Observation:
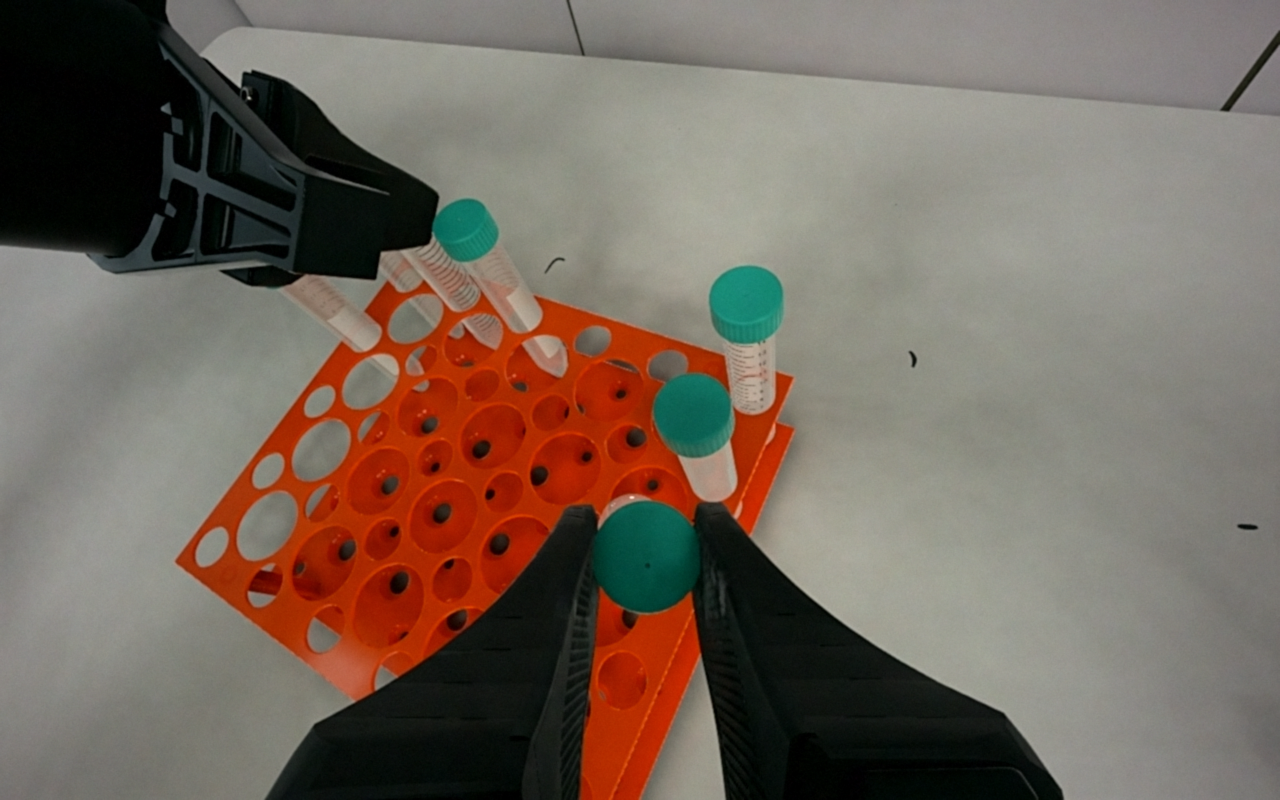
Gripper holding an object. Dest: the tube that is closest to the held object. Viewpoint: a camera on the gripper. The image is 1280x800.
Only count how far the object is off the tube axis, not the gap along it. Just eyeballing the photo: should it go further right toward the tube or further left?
It should go further left.
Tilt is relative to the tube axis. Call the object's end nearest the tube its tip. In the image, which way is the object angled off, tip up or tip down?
Tip up
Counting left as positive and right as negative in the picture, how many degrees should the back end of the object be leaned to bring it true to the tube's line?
13°
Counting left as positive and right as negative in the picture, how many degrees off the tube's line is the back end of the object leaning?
-13°
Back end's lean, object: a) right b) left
a
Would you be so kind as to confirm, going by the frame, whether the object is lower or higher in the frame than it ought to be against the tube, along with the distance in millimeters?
Lower, 11.5 mm
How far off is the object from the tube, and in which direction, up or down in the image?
11.5 mm down
